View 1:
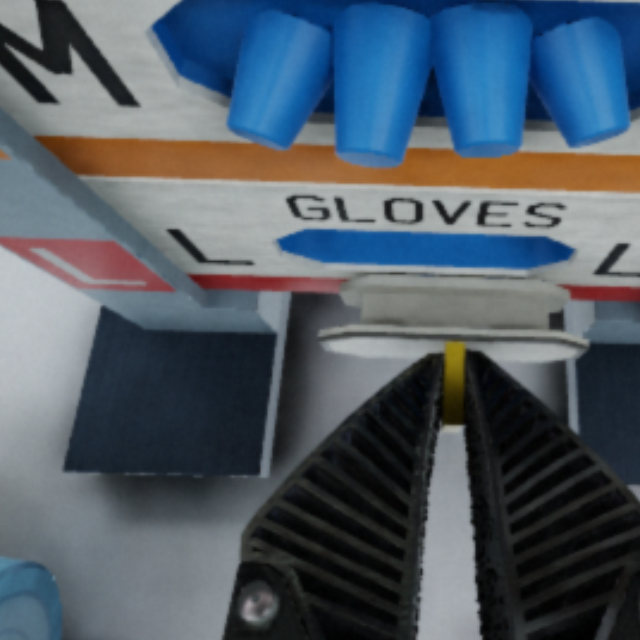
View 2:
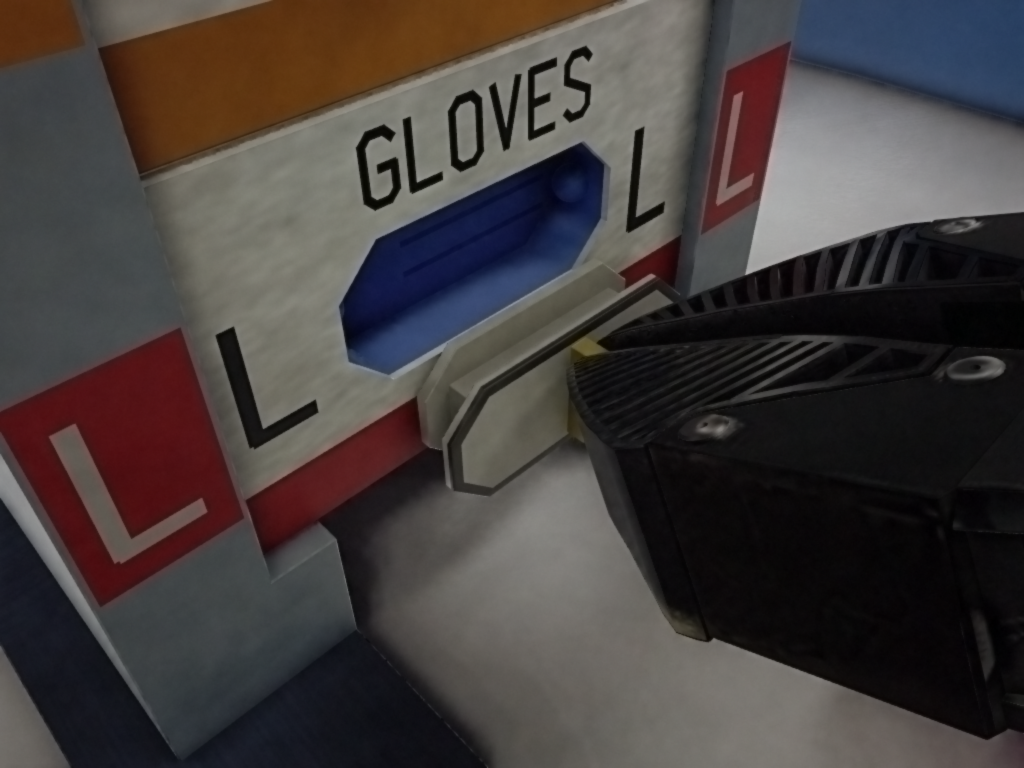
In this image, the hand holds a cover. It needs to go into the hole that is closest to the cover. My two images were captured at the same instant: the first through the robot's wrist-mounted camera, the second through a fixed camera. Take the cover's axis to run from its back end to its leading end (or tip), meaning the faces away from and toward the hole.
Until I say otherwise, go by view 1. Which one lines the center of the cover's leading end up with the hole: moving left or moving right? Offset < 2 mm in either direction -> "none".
left

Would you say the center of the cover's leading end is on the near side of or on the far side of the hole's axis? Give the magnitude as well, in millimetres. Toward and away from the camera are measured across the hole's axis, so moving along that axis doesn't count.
23 mm to the far side

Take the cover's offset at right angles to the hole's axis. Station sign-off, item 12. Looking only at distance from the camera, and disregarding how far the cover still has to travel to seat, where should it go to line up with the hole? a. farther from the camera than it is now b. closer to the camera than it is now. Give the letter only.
b
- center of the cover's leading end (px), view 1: (454, 291)
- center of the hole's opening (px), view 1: (425, 254)
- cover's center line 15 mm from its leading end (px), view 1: (452, 360)
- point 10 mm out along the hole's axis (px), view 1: (423, 304)
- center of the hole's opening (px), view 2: (489, 258)
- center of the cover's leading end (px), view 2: (524, 352)
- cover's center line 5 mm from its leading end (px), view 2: (544, 365)
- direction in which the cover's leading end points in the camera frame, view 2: [-0.69, -0.47, 0.55]
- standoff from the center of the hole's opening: 1 mm
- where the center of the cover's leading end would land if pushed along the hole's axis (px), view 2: (519, 349)
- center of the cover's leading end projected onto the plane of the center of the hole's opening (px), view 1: (454, 285)
